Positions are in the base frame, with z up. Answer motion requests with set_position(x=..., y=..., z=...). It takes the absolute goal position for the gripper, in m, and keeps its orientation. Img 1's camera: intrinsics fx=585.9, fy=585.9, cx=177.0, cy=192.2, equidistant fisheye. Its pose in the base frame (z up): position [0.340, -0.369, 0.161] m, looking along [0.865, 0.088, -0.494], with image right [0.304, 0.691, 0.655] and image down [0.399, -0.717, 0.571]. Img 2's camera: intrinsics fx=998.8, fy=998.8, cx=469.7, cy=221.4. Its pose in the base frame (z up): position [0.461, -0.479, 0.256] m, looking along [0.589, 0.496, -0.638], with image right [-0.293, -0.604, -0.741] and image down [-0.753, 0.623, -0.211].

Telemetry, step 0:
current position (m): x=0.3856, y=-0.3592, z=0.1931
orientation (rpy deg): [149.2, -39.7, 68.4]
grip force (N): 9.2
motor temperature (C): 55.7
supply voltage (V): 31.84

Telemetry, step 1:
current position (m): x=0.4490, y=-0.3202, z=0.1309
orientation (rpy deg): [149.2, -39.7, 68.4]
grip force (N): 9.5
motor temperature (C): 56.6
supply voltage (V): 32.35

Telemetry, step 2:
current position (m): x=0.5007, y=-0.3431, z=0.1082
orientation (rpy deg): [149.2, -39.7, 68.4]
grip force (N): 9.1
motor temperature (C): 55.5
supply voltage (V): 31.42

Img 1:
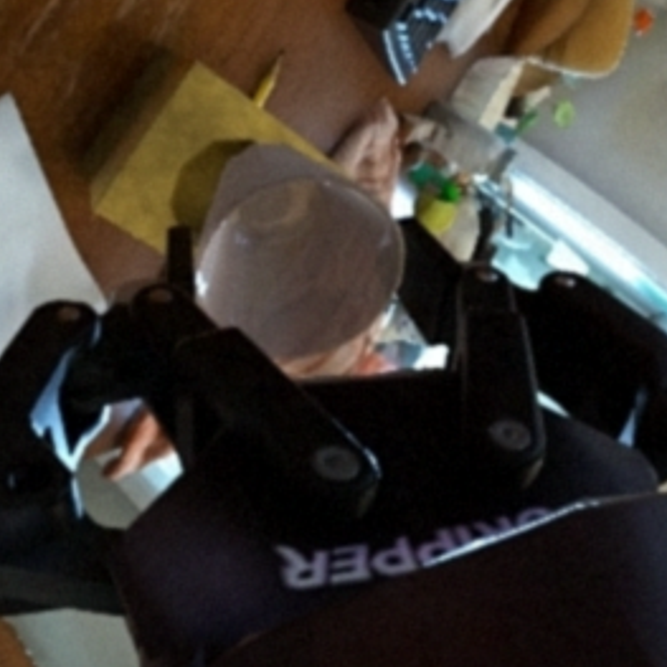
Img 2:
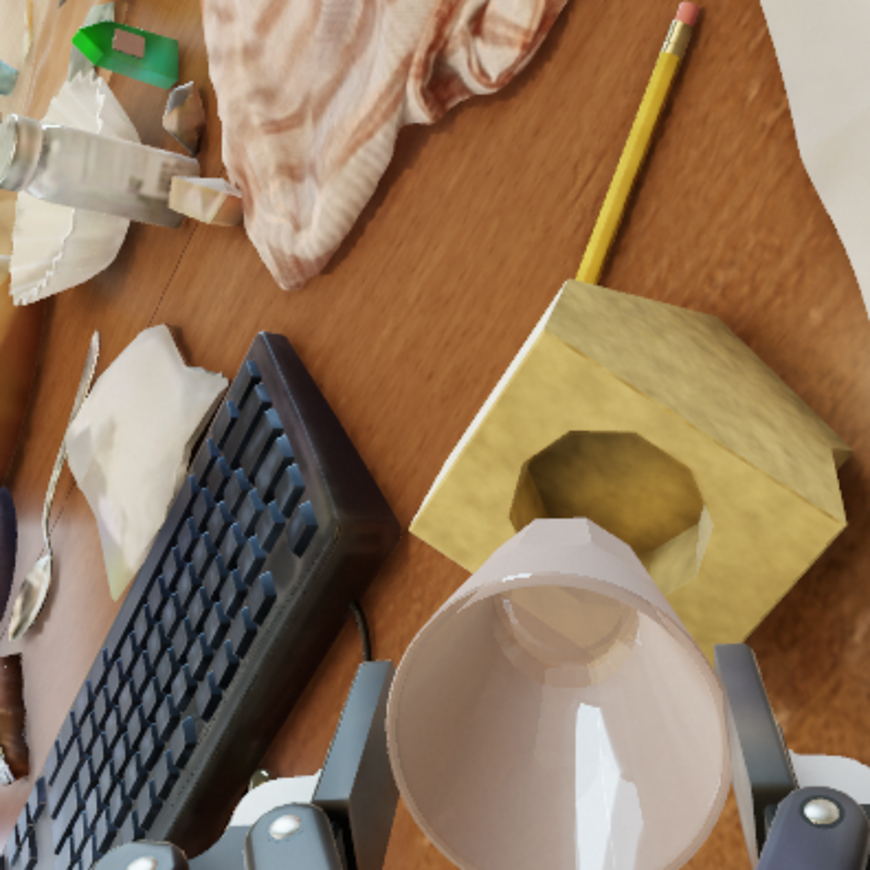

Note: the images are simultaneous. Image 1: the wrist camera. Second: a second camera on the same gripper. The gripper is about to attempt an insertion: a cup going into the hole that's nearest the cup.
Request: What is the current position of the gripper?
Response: x=0.5007, y=-0.3431, z=0.1082
